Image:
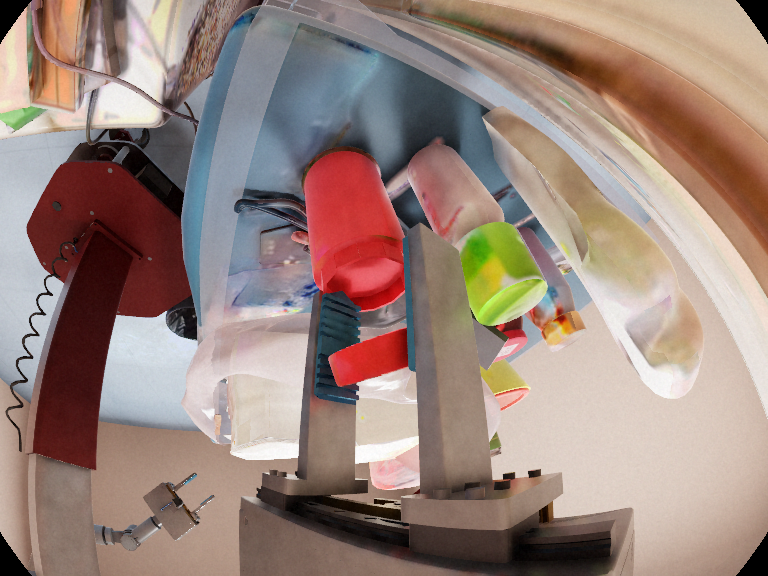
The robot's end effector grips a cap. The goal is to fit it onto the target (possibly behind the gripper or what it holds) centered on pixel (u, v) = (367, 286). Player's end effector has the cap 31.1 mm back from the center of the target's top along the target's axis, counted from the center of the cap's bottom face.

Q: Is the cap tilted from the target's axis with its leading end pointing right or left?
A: Left
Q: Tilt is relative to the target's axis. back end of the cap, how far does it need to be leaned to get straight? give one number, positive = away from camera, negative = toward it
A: -21.2°
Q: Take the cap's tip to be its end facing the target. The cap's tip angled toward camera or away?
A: toward
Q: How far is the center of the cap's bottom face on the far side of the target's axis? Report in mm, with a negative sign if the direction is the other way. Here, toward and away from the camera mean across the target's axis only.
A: -7.4
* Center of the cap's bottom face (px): [388, 338]
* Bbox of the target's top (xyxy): [322, 255, 411, 312]
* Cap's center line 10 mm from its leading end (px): [396, 363]
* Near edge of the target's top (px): [359, 257]
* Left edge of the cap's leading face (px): [328, 357]
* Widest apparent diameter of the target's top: 90 px
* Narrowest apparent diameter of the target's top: 53 px
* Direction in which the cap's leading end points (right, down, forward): [-0.31, -0.92, 0.24]
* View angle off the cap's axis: 85.4°
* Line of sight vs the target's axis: 54.1°
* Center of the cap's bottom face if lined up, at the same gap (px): [383, 348]
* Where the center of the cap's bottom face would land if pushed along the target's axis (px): [371, 275]
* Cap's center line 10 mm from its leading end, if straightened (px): [394, 362]
